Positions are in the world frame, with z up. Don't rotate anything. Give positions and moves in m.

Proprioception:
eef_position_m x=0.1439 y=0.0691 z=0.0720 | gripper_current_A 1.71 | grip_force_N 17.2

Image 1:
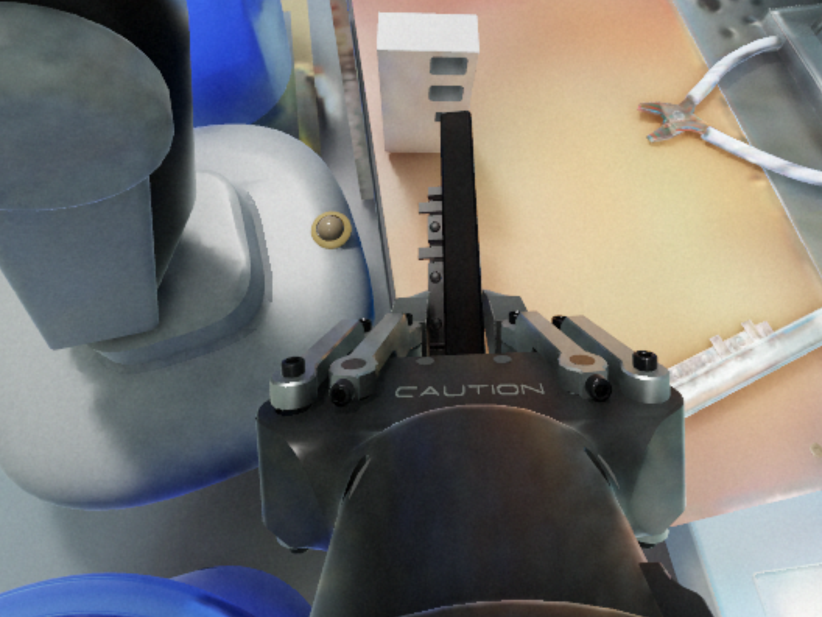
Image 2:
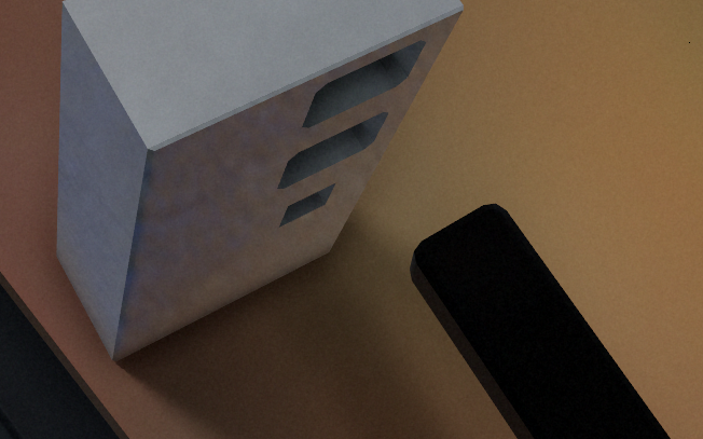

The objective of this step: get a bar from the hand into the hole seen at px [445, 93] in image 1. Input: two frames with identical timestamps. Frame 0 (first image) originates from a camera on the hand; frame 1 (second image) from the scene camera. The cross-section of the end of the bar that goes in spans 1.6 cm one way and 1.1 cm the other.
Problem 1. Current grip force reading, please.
17.2 N
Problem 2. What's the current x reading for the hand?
0.1439 m
